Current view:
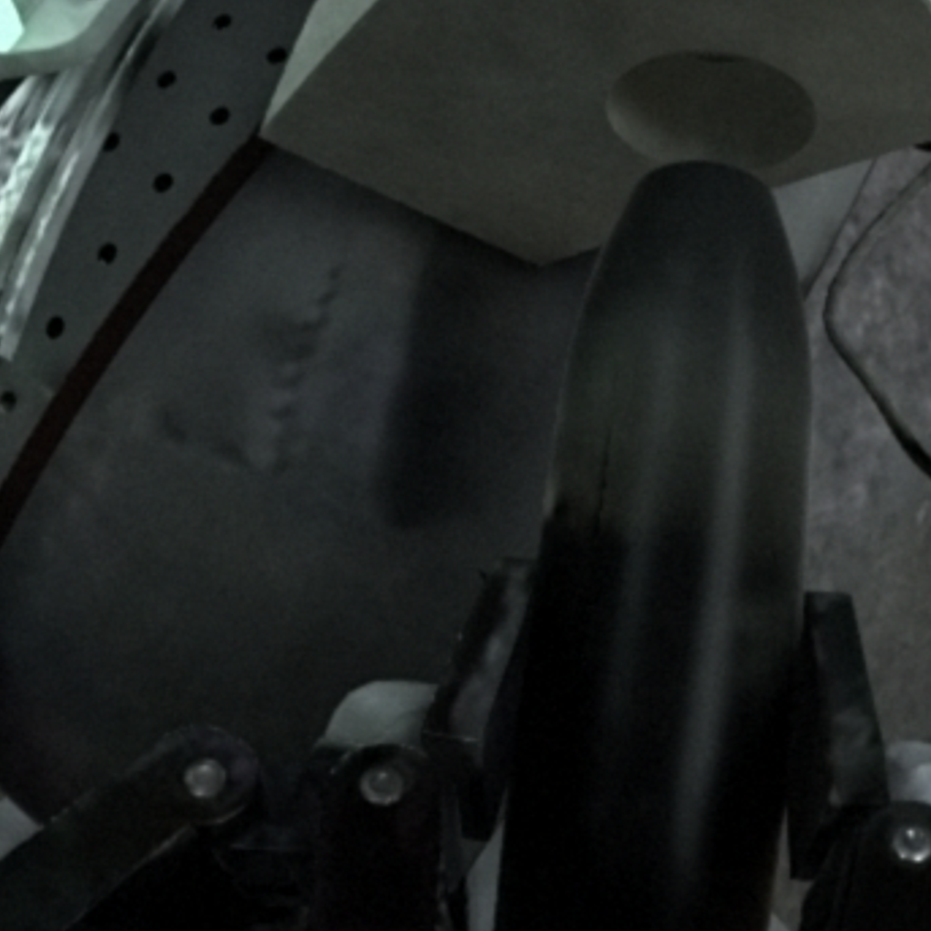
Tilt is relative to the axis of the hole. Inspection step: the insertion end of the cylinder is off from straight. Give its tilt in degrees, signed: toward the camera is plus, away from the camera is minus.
-3°
